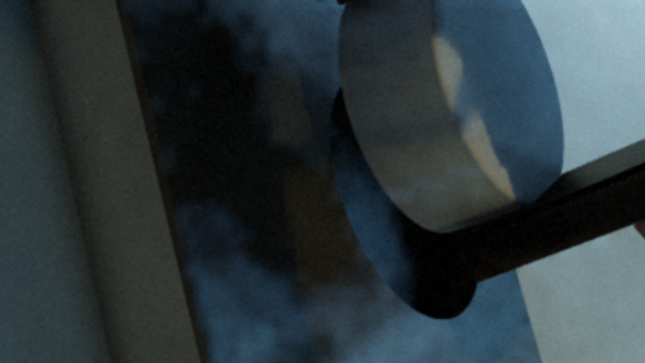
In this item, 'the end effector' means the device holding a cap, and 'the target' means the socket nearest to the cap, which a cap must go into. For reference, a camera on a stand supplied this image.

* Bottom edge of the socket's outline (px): (460, 313)

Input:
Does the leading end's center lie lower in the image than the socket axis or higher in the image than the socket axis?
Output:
Higher

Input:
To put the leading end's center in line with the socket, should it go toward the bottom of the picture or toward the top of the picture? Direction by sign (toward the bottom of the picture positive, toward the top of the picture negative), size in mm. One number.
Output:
12.0
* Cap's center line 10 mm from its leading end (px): (470, 87)

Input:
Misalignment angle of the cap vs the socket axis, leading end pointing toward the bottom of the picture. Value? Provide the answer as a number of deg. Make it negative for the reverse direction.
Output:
-4

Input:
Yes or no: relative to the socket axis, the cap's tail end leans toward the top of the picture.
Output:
No

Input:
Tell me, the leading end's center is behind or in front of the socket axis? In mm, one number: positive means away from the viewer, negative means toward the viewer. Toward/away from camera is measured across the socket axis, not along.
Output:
-0.6
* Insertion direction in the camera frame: [-0.83, 0.31, 0.47]
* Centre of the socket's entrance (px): (410, 194)
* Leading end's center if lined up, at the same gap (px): (446, 179)
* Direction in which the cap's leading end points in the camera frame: [-0.84, 0.24, 0.49]
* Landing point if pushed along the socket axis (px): (378, 124)
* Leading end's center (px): (414, 107)

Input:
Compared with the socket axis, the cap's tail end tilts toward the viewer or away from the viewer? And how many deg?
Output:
Toward, 1°
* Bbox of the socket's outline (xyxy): [330, 72, 479, 319]
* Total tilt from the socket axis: 4°
